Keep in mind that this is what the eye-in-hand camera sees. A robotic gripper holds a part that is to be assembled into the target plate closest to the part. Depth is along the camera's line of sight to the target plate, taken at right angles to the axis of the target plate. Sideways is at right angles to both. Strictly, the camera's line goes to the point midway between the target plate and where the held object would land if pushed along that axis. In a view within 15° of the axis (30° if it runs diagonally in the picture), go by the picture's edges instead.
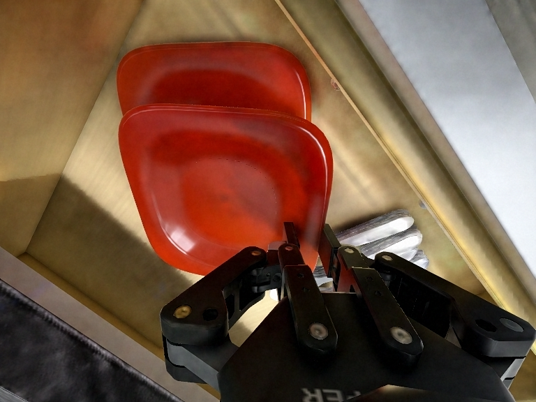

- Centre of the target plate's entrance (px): [211, 157]
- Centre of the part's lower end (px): [228, 204]
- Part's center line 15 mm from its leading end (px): [221, 215]
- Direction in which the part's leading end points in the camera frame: [0.20, -0.50, 0.84]
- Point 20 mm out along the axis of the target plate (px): [200, 165]
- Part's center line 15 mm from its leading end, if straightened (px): [221, 214]
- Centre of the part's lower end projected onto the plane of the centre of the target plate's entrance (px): [237, 192]
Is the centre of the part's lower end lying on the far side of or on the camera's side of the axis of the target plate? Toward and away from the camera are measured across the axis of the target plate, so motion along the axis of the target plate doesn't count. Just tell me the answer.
Far side
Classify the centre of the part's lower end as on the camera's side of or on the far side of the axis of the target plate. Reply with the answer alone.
Far side
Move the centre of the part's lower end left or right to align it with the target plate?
Left
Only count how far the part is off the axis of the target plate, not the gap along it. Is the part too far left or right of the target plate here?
right
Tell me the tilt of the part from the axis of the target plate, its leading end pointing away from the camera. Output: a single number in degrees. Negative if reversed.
0
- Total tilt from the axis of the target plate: 2°
